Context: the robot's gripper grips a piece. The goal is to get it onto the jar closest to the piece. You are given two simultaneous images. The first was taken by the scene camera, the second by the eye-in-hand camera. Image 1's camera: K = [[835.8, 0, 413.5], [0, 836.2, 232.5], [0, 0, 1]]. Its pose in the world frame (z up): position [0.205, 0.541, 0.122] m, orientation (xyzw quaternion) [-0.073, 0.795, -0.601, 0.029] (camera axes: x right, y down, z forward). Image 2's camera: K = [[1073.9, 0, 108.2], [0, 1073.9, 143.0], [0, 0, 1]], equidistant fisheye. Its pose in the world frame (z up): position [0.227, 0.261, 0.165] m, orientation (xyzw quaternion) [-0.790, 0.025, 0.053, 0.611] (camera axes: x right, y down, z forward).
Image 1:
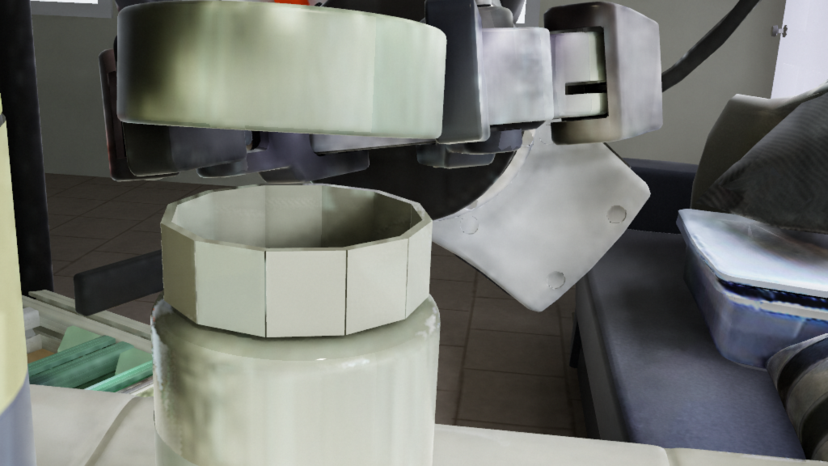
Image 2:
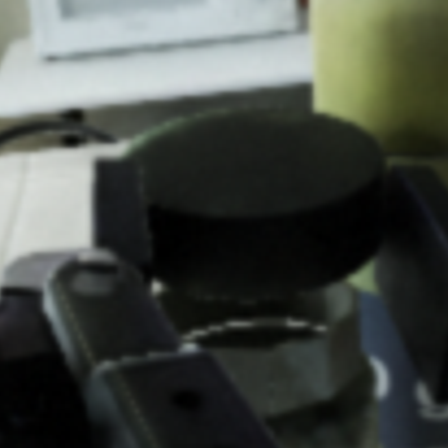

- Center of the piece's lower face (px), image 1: [283, 130]
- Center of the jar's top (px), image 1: [297, 212]
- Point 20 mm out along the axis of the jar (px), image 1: [298, 71]
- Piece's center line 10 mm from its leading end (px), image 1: [285, 57]
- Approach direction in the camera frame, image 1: [-0.04, 0.96, 0.28]
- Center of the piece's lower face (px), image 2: [253, 233]
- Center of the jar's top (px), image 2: [249, 303]
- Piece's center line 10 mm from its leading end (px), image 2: [250, 179]
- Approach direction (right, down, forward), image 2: [0.11, 0.96, 0.25]
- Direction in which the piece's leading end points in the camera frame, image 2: [0.11, 0.91, 0.40]
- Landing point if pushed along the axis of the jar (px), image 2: [258, 299]
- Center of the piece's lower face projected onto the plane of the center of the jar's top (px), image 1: [283, 213]
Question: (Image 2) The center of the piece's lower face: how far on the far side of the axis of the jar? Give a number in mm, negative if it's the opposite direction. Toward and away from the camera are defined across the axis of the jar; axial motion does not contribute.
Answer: 1.7
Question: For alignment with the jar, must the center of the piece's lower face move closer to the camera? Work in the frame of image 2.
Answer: Yes
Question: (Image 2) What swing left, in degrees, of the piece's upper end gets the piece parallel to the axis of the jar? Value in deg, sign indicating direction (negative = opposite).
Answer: 1
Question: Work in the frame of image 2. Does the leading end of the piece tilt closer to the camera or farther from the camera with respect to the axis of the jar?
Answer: Farther
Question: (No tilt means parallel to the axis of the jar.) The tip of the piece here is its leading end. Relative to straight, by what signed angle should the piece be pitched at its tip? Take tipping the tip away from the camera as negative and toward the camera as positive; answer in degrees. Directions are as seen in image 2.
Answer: +9°
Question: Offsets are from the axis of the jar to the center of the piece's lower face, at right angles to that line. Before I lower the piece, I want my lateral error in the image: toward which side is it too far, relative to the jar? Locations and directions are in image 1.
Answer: The left.
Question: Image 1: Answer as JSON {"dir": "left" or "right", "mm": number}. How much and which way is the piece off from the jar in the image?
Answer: {"dir": "left", "mm": 2.1}
